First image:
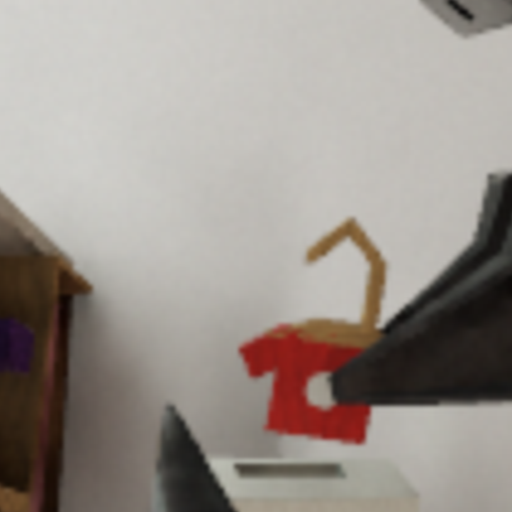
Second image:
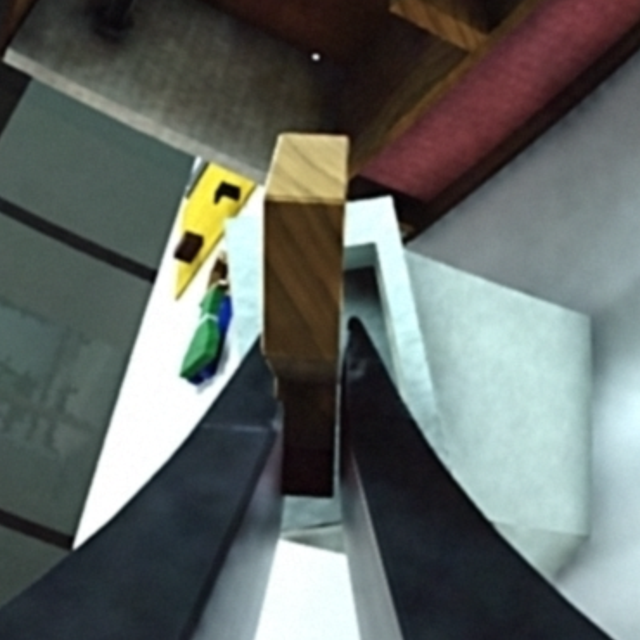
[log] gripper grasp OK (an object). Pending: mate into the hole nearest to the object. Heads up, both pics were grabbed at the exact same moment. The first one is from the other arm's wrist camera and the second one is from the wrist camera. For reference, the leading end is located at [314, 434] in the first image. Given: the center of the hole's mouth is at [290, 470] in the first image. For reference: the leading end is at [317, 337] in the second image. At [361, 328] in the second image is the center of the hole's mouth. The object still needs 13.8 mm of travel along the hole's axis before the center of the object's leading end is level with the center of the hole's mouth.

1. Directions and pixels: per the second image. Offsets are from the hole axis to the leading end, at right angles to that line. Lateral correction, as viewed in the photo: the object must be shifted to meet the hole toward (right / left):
Right

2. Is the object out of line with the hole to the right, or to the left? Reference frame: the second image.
left

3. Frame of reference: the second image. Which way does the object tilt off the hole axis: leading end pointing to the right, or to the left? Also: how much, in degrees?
left, 1°

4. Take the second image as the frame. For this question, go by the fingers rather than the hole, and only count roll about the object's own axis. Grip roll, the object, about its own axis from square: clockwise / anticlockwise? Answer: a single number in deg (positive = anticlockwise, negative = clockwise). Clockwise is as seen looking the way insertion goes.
-1

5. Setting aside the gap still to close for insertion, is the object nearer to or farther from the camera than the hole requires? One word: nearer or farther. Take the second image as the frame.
nearer

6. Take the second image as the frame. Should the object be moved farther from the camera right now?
Yes

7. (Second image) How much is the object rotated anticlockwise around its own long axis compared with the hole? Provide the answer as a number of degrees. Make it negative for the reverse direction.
-12

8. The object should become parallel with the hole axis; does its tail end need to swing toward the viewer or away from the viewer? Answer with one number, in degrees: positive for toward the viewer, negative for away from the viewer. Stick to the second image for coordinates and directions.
-5
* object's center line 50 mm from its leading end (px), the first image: [345, 260]
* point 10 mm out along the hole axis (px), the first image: [293, 438]
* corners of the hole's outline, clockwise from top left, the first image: [233, 463], [339, 463], [347, 476], [237, 476]
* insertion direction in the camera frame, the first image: [-0.04, 1.00, 0.00]
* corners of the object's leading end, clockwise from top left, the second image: [300, 251], [344, 253], [336, 426], [288, 424]
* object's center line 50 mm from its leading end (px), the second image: [308, 243]
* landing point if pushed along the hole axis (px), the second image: [320, 358]
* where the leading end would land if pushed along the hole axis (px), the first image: [309, 479]

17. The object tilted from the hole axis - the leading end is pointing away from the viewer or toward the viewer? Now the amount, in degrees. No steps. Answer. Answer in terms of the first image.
toward, 1°
